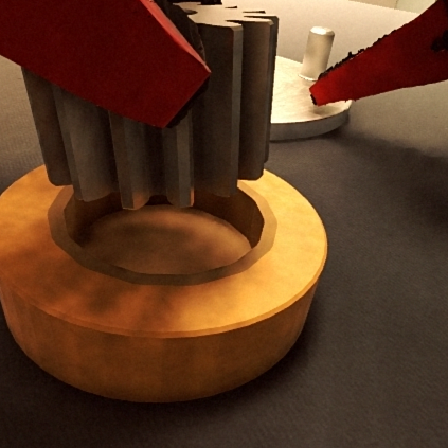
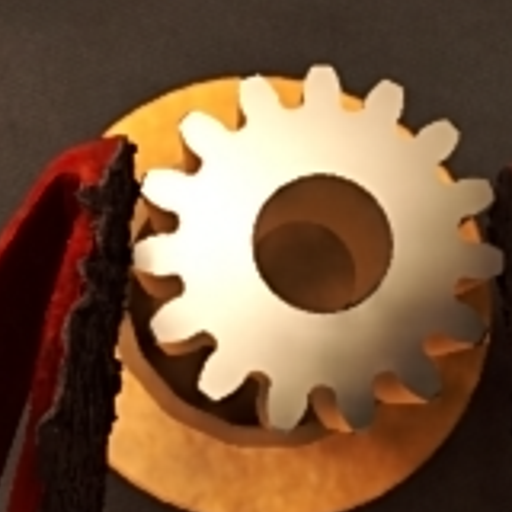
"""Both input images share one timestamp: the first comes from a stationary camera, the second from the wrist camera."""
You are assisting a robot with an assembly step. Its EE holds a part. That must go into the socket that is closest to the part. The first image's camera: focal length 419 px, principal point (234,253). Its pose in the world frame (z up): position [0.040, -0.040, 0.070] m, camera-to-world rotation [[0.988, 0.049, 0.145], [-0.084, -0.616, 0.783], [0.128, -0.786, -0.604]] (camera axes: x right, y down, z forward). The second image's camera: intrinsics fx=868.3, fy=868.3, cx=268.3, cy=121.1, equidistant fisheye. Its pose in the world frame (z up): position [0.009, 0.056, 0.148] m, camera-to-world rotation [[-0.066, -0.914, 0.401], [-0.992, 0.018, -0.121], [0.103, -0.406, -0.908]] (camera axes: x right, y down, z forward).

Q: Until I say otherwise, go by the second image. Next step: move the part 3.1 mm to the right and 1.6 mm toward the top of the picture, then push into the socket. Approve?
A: No. That move goes the wrong way. Tilt the part's upper end 3° to the right and 6° toward the top of the picture, pivoting on its leading end. Shift the part 3.1 mm to the left and 1.6 mm toward the top of the picture. Then guide it straight in.
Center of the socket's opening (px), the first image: (167,210)
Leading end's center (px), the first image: (160,158)
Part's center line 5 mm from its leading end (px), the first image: (158,133)
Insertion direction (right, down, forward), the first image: [-0.13, 0.79, 0.60]
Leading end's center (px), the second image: (301,275)
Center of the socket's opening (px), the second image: (268,286)
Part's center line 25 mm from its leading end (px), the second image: (322,242)
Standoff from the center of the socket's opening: 14.0 mm
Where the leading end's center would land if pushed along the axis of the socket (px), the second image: (288,297)
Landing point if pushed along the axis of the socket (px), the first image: (159,217)
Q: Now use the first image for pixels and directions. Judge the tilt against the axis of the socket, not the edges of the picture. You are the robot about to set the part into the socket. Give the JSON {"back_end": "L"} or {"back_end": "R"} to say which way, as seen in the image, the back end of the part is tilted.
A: {"back_end": "L"}
